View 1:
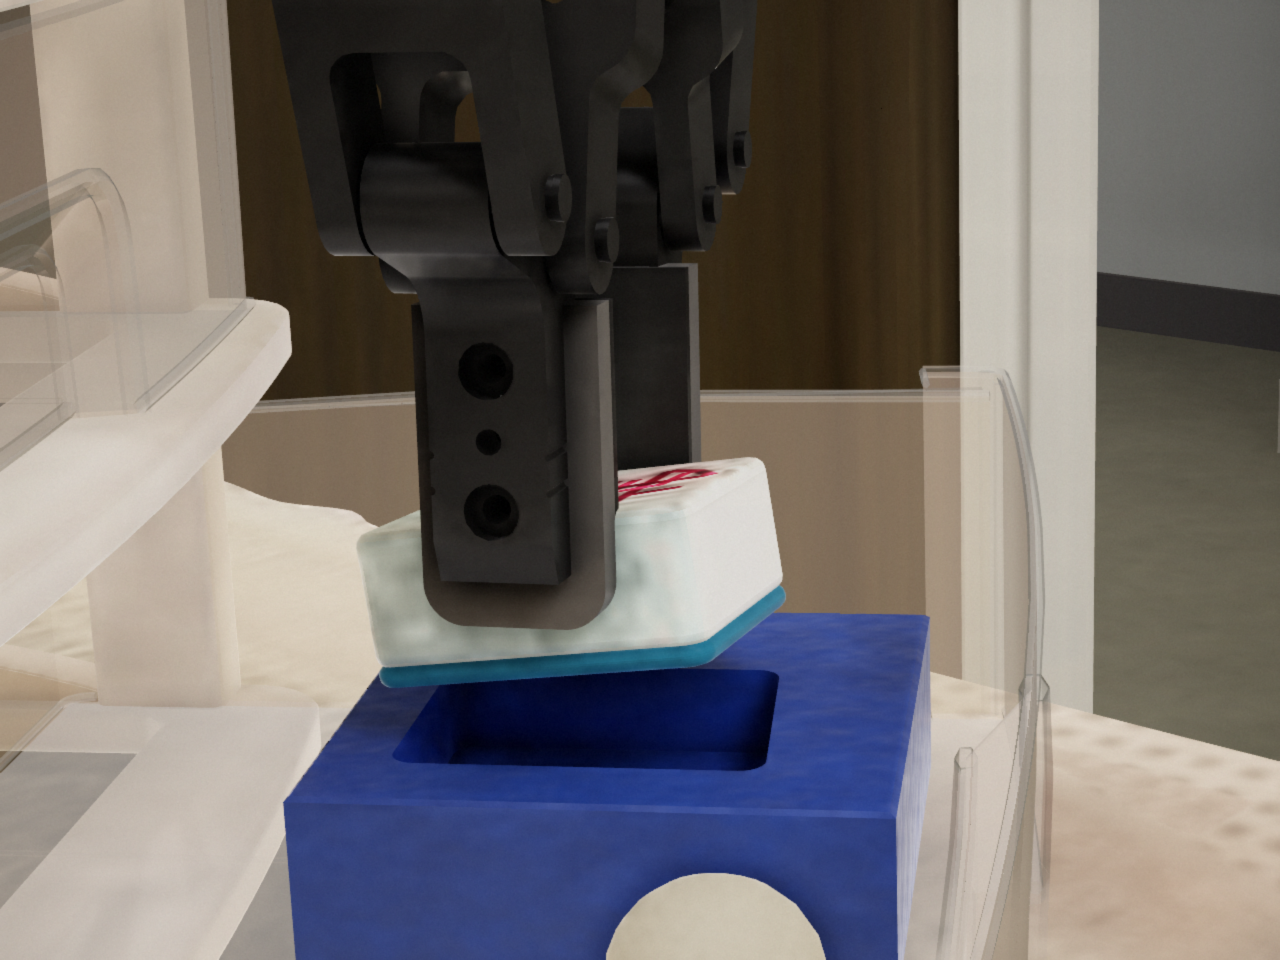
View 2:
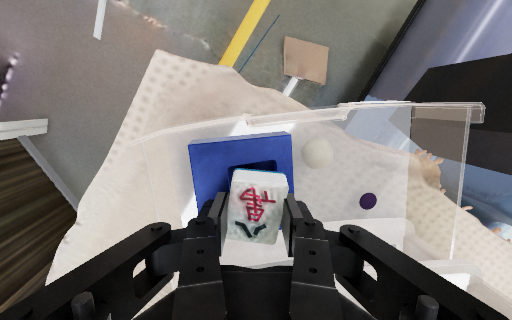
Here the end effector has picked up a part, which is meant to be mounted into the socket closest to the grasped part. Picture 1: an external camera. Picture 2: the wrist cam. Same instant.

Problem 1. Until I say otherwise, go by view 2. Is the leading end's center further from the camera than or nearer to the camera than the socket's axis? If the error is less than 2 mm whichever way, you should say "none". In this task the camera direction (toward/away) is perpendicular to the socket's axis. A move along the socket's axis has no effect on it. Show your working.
View 2: leading end at [255, 197], socket at [254, 192]
View 1: leading end at [593, 645], socket at [598, 714]
Let g be the gap along the axis, d the offset away from view 2's camera, and s the offset to the right in view 2
s ≈ -0.5 mm
In view 2 it looks 3.5 mm out along the axis: 0.37 g + 0.93 d = 3.5
In view 1 it looks 8.6 mm out along the axis: 0.94 g + 0.01 d - 0.35 s = 8.6
Solving: g = 9.0 mm, d = 0.2 mm
So: none
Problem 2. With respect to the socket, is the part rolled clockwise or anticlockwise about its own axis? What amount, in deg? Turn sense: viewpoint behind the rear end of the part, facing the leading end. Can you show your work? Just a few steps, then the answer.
Across its leading end, its midline runs from [230, 194] to [279, 201]
Matched to the socket, that would run from [230, 199] to [280, 196]
So it's rolled about 13° clockwise
So: 13 degrees clockwise
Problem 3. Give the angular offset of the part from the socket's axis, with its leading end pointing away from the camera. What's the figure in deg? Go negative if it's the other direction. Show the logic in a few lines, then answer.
Leading end at [255, 197]
10 mm back along its center line: [255, 206]
If it were straight, that would be at [256, 203]
The difference has a component of 1.8 px further from the camera
At about 1.45 px/mm, that's 1.8 / 1.45 = 1.2 mm
Its rear end leans asin(1.2 / 10) = 7° that way, so its leading end points nearer to the camera
So: -7
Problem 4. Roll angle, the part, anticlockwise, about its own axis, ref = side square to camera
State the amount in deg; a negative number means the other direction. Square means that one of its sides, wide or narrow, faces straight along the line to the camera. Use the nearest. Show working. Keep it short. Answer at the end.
Across its leading end, its midline runs from [230, 194] to [279, 201]
Square to the camera, that would run from [230, 197] to [280, 197]
So it's rolled about 9° clockwise
So: -9
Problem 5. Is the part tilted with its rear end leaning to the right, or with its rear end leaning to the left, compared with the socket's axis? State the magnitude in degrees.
8 degrees left
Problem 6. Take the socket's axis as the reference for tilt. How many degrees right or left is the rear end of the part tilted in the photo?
8° left.
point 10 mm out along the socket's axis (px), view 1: [594, 638]
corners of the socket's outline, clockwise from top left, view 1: [452, 664], [792, 670], [761, 771], [386, 762]
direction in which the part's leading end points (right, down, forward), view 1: [0.16, 0.98, 0.14]
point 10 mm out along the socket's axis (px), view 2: [255, 197]
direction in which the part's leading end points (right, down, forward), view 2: [0.00, -0.37, 0.93]
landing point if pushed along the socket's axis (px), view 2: [253, 193]
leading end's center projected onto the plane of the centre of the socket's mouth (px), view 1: [596, 713]
